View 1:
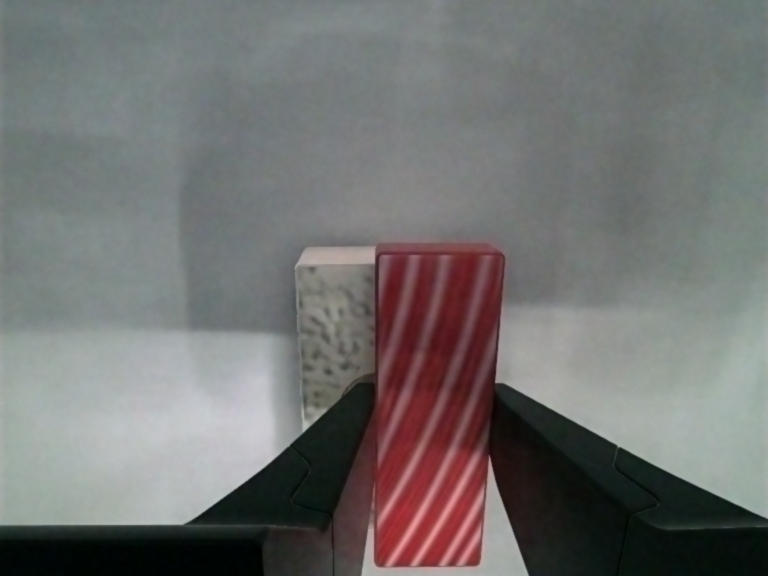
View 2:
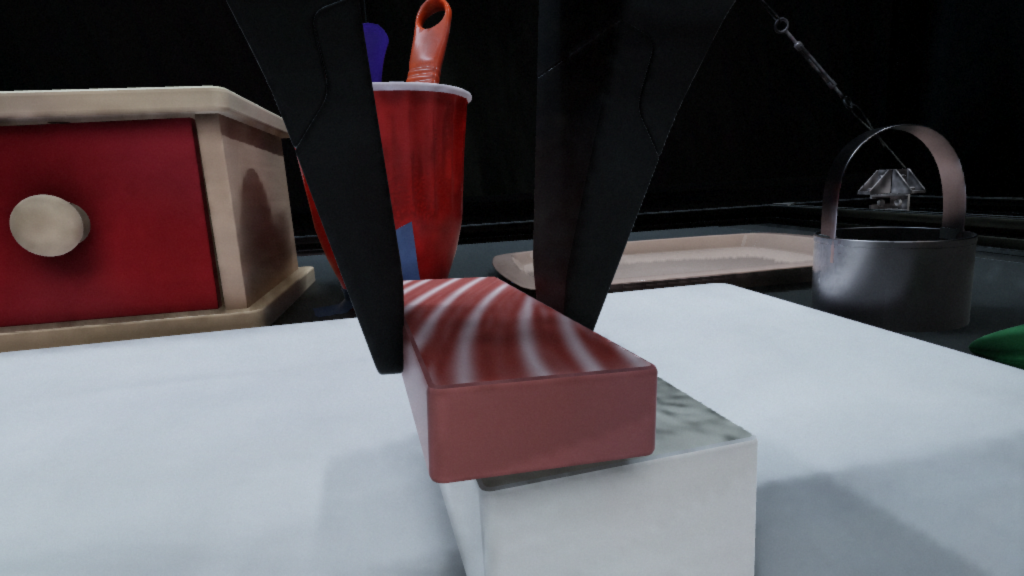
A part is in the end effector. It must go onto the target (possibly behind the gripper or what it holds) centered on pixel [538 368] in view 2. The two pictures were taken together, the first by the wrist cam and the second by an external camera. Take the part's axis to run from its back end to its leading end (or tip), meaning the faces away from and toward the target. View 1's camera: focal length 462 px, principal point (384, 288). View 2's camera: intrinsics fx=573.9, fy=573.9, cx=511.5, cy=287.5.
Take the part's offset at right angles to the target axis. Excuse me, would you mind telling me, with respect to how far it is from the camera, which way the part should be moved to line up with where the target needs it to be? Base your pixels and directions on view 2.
Farther from the camera
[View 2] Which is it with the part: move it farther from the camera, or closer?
Move it farther from the camera, 5 mm.
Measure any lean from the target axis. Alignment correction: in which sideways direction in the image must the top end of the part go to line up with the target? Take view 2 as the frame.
Left
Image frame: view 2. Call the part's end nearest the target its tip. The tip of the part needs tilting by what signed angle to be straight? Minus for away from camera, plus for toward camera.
-2°
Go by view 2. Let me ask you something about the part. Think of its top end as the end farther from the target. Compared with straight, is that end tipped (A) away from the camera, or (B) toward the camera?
A
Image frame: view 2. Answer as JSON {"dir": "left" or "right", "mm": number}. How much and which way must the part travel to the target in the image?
{"dir": "right", "mm": 10}
